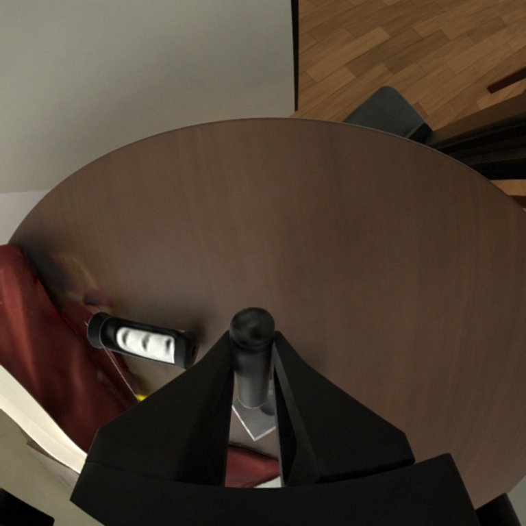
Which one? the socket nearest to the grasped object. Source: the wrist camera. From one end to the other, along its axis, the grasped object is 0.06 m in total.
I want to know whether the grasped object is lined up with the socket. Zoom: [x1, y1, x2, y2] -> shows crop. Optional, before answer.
[180, 300, 330, 450]
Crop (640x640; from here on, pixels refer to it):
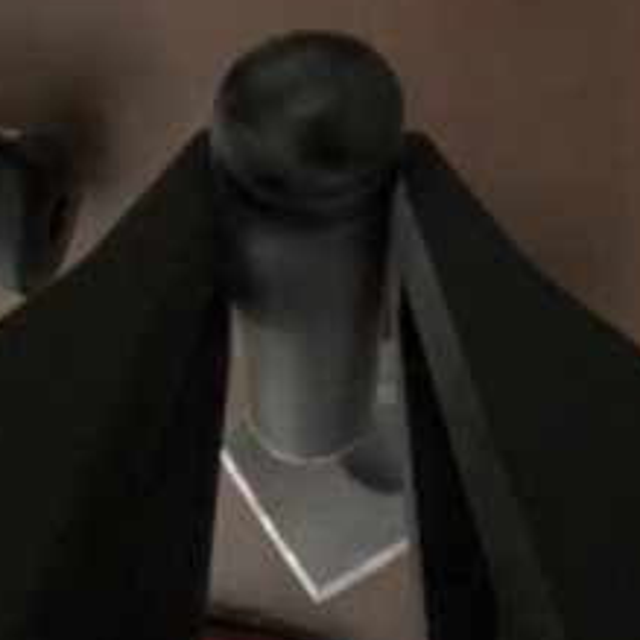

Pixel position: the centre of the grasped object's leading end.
x=309, y=418

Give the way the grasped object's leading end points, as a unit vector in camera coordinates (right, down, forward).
[-0.02, 0.85, 0.52]

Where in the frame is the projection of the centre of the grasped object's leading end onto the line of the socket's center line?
x=404, y=396

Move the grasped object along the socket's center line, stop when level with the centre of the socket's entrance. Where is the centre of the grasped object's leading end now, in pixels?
x=312, y=457

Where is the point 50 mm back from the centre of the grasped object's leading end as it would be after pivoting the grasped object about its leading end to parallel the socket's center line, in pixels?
x=297, y=280

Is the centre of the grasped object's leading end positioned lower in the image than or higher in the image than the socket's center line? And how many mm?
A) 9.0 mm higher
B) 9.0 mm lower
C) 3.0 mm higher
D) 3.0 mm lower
D

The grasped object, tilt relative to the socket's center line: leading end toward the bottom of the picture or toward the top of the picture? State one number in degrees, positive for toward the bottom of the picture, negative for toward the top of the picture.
15.0
